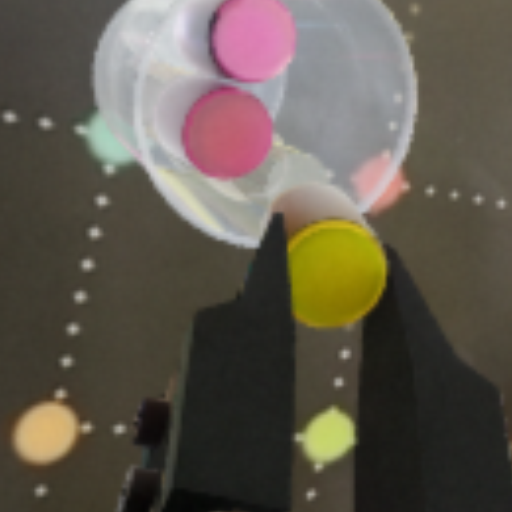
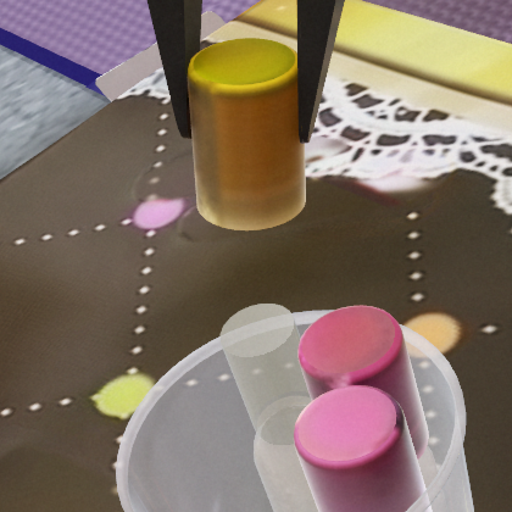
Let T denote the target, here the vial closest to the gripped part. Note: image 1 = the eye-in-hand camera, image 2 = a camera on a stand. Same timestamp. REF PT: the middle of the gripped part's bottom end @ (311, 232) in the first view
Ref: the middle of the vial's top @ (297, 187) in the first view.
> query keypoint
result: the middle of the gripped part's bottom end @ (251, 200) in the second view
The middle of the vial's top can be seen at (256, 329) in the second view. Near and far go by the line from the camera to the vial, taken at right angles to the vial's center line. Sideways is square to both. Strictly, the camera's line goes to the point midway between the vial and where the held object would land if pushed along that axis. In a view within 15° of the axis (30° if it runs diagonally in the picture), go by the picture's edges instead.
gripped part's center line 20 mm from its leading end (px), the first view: (329, 268)
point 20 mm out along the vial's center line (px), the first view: (338, 206)
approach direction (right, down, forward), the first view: [-0.46, -0.09, 0.88]
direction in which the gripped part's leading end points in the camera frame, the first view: [-0.25, -0.14, 0.96]
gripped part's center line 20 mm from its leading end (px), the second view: (245, 83)
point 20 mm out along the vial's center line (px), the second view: (223, 236)
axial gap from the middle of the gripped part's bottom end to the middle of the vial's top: 22.1 mm
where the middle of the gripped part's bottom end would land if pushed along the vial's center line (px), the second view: (286, 305)
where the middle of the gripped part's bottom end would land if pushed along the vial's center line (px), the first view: (268, 207)
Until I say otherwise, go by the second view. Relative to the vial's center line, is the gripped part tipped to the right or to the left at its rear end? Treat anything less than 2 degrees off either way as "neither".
right
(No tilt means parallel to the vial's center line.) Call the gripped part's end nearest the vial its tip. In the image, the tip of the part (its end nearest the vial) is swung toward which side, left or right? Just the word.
left
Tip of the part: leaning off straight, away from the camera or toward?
Toward
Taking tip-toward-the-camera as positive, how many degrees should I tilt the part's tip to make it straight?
-2.7 degrees
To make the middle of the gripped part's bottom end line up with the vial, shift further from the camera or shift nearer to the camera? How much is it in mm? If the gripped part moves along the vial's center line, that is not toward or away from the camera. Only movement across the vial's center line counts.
nearer, 3.3 mm
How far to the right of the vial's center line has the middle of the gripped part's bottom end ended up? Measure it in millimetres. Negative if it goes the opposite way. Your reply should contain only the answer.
5.8
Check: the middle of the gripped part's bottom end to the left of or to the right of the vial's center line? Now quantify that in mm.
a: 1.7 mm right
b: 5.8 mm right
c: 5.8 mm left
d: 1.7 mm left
b
